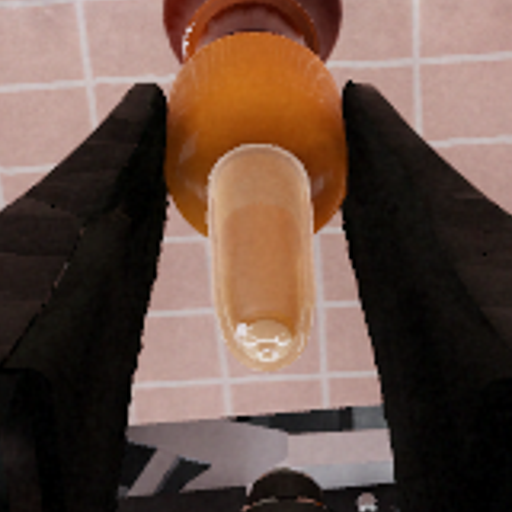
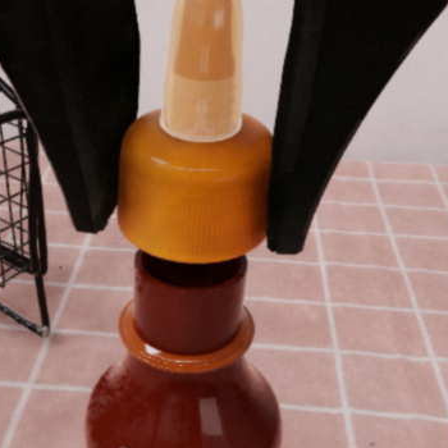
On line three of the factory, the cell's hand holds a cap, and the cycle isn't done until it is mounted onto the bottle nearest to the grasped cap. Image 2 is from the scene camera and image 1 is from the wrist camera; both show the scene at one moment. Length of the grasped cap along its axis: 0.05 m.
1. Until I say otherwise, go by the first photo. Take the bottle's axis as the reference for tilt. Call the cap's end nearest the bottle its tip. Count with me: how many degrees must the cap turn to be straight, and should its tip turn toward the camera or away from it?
3 degrees, away from the camera.
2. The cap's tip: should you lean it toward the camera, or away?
away
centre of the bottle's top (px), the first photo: (252, 87)
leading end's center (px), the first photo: (254, 110)
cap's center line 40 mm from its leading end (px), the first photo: (257, 279)
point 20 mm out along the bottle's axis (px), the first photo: (253, 138)
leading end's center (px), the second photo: (194, 218)
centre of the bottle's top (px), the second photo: (191, 258)
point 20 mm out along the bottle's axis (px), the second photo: (195, 175)
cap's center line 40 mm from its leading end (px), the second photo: (202, 28)
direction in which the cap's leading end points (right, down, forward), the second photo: [-0.03, 0.82, 0.57]
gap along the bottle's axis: 10.0 mm
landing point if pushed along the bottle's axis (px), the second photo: (192, 258)
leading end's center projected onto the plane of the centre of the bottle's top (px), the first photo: (254, 86)
